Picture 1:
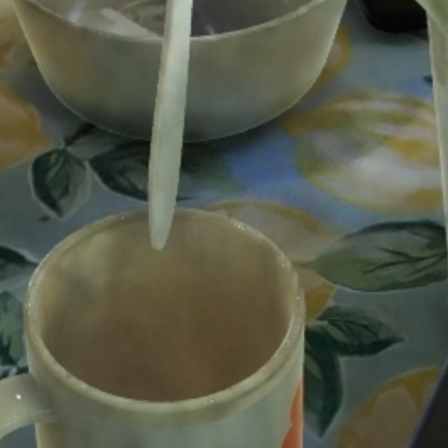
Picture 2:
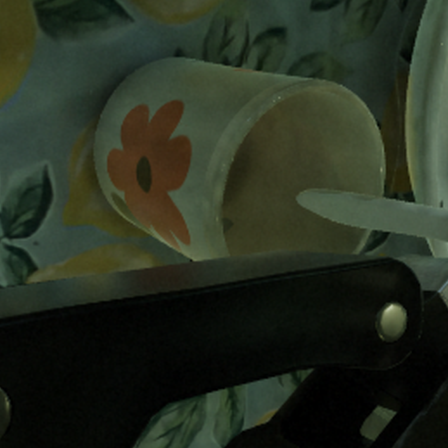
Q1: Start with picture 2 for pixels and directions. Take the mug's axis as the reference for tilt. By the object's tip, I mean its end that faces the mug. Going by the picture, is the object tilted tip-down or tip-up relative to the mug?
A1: tip-down
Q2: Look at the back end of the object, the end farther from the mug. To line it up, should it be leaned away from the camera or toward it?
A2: Away
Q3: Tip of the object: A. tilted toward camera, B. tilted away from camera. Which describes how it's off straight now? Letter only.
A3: B
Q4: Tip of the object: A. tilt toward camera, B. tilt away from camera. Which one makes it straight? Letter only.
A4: A
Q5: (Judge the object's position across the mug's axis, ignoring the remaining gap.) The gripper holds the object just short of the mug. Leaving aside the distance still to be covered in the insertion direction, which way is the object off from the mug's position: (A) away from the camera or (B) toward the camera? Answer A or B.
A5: B
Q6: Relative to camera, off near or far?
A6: Near
